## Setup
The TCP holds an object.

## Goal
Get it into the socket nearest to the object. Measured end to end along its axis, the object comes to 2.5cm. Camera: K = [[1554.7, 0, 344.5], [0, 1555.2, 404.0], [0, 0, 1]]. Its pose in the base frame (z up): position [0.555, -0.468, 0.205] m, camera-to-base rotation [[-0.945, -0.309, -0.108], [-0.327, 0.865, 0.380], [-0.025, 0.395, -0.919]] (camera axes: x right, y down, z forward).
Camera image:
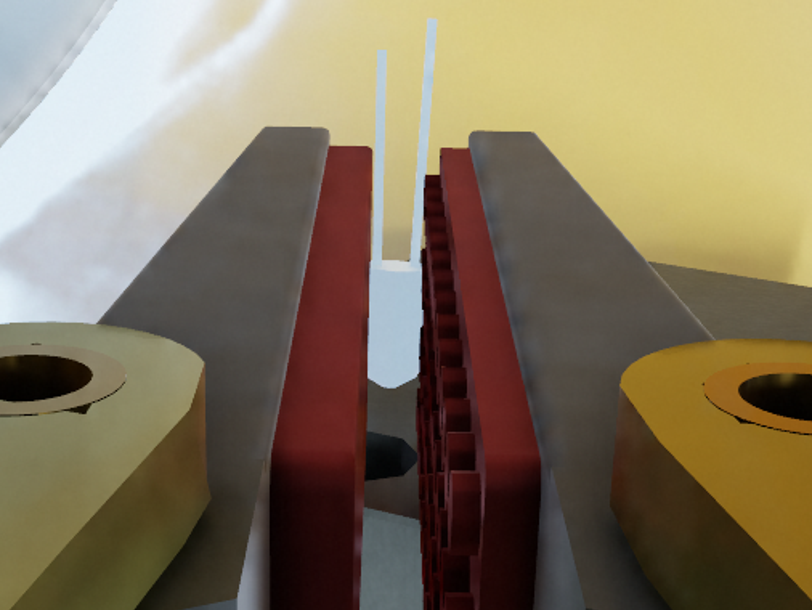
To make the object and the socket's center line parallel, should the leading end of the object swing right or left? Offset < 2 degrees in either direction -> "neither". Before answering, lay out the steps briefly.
Leading end at (389, 386)
20 mm back along its center line: (405, 97)
If it were straight, that would be at (402, 103)
The difference has a component of 2.8 px right
At about 15.05 px/mm, that's 2.8 / 15.05 = 0.2 mm
Its tail end leans asin(0.2 / 20) = 1° that way, so its leading end points left
Answer: neither

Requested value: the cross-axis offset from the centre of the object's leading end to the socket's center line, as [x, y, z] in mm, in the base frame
[1.8, 0.5, -6.4]

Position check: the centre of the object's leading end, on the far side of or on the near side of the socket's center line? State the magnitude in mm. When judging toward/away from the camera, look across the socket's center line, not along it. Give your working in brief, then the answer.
Leading end at (389, 386), socket at (359, 454)
Gap along the axis ≈ 8.4 mm
Pushed straight in, it lands at (383, 493)
Its miss has a component of 37.3 px to the near side
Scale that way ≈ 5.85 px/mm
Offset = 37.3 / 5.85 = 6.4 mm
Answer: Near side, 6.4 mm

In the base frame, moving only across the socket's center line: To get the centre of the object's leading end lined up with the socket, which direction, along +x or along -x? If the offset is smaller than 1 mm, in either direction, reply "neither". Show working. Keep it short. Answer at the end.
Move right ≈ -1.9 mm, along [-0.96, -0.29, 0.01]
Move to the far side ≈ 6.4 mm, along [-0.01, 0.00, -1.00]
x: -1.9 × -0.96 + 6.4 × -0.01 = 1.8 mm
Answer: +x

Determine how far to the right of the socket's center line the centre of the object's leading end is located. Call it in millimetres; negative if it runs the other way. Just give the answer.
1.9

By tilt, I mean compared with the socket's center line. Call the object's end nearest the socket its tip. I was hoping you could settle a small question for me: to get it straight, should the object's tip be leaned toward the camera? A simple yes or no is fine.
No

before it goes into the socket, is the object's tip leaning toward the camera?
yes

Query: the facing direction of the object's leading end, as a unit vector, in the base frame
[-0.28, 0.94, 0.18]

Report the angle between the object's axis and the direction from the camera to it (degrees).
78 degrees

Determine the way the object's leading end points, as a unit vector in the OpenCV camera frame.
[-0.05, 0.97, 0.22]

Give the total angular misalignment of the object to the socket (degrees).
11 degrees
